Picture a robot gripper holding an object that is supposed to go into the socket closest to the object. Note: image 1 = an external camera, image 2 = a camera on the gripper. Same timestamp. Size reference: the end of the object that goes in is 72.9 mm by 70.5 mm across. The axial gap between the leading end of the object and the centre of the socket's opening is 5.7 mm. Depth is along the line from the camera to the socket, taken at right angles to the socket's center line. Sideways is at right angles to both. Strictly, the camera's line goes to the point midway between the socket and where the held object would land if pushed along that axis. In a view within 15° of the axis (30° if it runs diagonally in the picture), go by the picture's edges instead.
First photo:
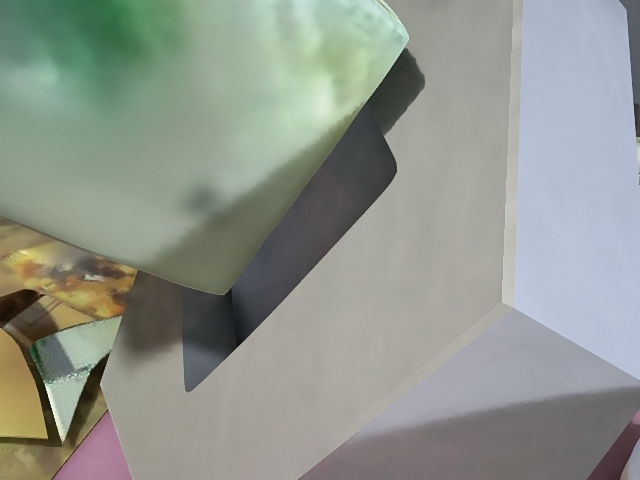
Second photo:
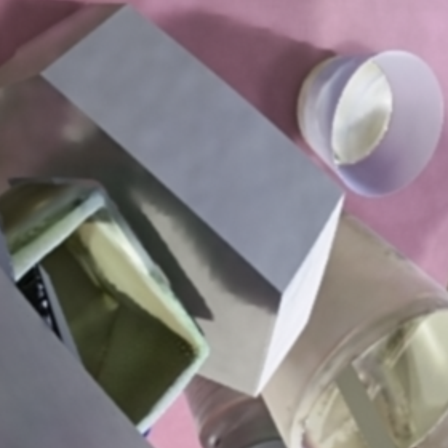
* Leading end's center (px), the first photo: (287, 110)
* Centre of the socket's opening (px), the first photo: (260, 195)
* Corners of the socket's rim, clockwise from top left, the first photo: (327, 18), (404, 178), (181, 404), (182, 204)
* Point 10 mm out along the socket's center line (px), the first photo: (227, 177)
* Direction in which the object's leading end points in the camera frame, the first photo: [0.80, 0.38, 0.47]
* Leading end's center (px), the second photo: (108, 260)
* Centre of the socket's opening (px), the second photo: (98, 254)
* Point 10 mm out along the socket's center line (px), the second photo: (80, 272)
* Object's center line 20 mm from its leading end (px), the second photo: (65, 299)
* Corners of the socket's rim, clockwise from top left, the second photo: (2, 175), (99, 178), (209, 341), (97, 300)
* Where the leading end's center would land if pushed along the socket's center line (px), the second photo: (119, 248)
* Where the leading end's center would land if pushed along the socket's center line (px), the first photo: (305, 122)
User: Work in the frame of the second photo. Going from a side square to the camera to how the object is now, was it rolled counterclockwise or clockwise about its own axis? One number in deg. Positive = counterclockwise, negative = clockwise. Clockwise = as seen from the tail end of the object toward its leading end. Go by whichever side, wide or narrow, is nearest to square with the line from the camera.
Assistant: -27
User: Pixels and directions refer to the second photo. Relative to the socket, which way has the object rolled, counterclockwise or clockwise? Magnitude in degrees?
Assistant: Counterclockwise, 3°
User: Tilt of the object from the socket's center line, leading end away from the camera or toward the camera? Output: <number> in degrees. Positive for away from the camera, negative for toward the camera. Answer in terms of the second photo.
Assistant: -2
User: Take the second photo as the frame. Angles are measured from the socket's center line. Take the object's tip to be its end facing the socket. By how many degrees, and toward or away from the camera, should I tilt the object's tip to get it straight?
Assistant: 2 degrees, away from the camera.
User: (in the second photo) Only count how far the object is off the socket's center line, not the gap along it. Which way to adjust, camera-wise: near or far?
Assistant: Far.
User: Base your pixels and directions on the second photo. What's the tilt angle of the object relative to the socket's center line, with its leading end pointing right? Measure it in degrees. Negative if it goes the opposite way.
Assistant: +3
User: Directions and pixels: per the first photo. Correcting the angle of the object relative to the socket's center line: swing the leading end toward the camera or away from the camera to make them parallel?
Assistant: Away
